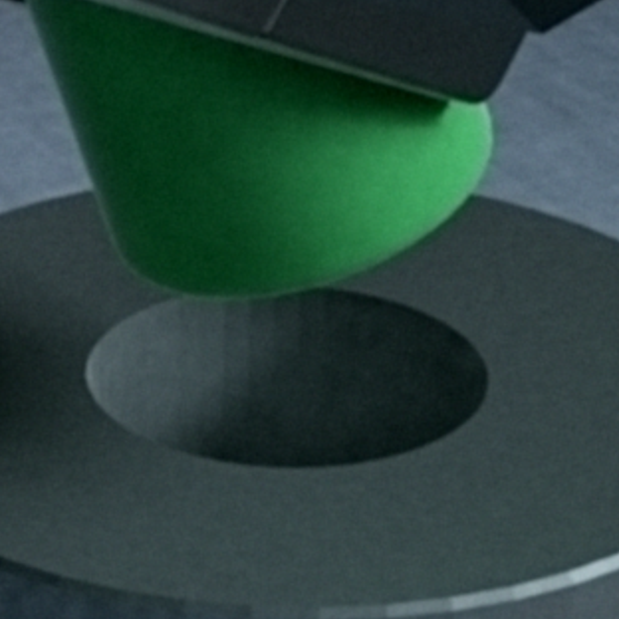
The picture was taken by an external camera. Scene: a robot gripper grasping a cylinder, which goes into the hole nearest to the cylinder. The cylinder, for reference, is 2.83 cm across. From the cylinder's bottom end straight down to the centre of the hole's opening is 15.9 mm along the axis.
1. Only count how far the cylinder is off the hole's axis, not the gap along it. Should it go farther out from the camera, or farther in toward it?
Farther out from the camera, 2.5 mm.
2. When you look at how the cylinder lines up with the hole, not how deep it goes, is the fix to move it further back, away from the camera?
Yes
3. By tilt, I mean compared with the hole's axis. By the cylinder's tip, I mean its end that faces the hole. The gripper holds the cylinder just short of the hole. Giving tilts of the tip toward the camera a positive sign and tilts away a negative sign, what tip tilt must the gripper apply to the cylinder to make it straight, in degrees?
+6°
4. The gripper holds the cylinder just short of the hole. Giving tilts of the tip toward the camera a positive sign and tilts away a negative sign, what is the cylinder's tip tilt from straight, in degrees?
-6°
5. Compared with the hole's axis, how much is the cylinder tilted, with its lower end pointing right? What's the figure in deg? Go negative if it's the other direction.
17
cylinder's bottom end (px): [304, 194]
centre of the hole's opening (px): [287, 373]
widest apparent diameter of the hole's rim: 402 px
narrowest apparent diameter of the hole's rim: 182 px
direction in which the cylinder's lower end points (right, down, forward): [0.33, 0.82, 0.47]
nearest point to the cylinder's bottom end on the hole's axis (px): [291, 179]
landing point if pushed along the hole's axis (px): [299, 389]
